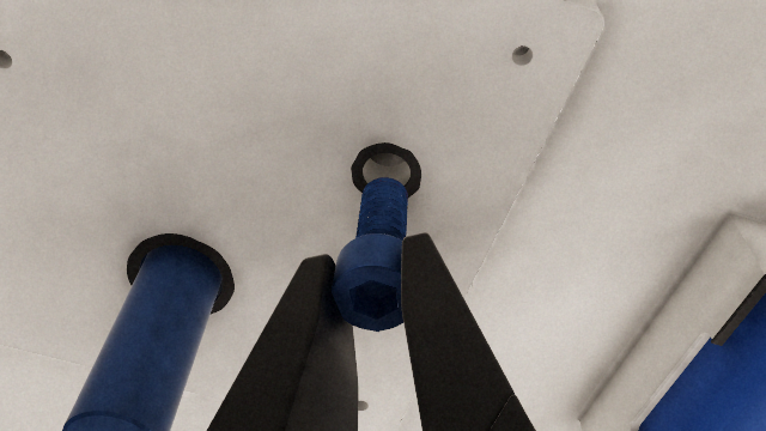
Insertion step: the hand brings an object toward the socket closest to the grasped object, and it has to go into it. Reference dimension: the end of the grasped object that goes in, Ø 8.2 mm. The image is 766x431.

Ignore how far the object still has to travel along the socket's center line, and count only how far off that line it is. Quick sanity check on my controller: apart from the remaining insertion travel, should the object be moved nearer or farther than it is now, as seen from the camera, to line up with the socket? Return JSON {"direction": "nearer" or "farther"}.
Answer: {"direction": "nearer"}
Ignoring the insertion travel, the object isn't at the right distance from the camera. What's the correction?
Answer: Bring it closer to the camera.
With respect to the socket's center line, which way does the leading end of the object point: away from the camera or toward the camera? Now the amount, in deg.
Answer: 0°
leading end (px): (384, 195)
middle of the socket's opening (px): (386, 174)
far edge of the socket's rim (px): (384, 194)
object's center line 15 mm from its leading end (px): (379, 245)
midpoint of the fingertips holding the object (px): (369, 266)
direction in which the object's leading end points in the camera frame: [0.06, -0.56, 0.82]
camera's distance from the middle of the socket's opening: 13.8 cm
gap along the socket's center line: 4.7 mm
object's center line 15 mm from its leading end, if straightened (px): (380, 246)
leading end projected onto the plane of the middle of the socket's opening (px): (386, 181)
